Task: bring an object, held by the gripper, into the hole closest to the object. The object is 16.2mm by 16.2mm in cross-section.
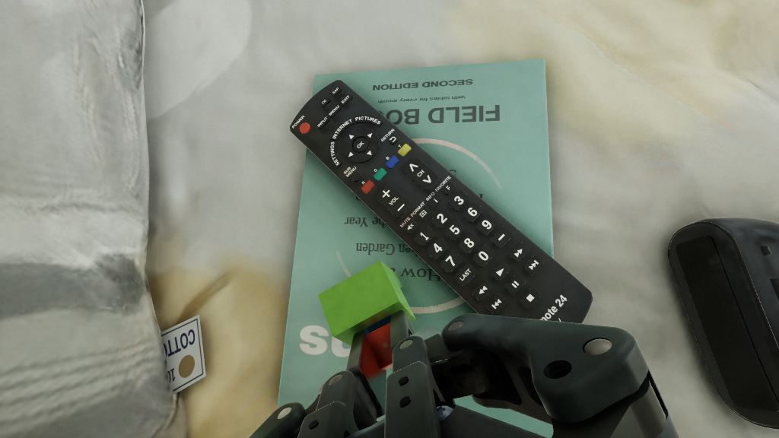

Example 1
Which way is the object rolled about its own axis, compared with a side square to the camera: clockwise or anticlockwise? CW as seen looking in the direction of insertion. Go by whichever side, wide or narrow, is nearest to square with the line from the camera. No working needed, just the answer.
anticlockwise
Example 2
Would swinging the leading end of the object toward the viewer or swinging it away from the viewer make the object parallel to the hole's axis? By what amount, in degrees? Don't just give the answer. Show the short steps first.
Leading end at (382,329)
10 mm back along its center line: (391,350)
If it were straight, that would be at (391,349)
The difference has a component of 0.8 px away from the viewer
At about 0.6 px/mm, that's 0.8 / 0.6 = 1.3 mm
Its tail end leans asin(1.3 / 10) = 7° that way, so its leading end points toward the viewer
Answer: away, 7°
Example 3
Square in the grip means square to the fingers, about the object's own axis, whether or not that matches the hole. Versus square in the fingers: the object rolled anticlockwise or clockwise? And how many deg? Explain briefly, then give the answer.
Across its leading end, its midline runs from (367,337) to (397,321)
Square in the fingers, that would run from (367,337) to (397,321)
So it's rolled about 0°
Answer: 0°
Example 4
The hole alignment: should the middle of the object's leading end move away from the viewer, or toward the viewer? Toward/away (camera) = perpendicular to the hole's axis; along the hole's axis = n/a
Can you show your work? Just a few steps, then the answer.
Leading end at (382,329), hole at (380,327)
Gap along the axis ≈ 3.8 mm
Pushed straight in, it lands at (379,322)
Its miss has a component of 5.4 px toward the viewer
Scale that way ≈ 0.7 px/mm
Offset = 5.4 / 0.7 = 7.7 mm
Answer: away
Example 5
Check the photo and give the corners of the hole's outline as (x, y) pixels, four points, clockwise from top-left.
(358,332), (392,313), (401,323), (370,340)
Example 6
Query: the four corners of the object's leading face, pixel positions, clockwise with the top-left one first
(362,335), (394,319), (401,323), (371,338)
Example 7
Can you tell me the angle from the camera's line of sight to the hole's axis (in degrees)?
71°
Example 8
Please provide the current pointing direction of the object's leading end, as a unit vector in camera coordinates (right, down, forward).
[-0.40, -0.81, 0.43]
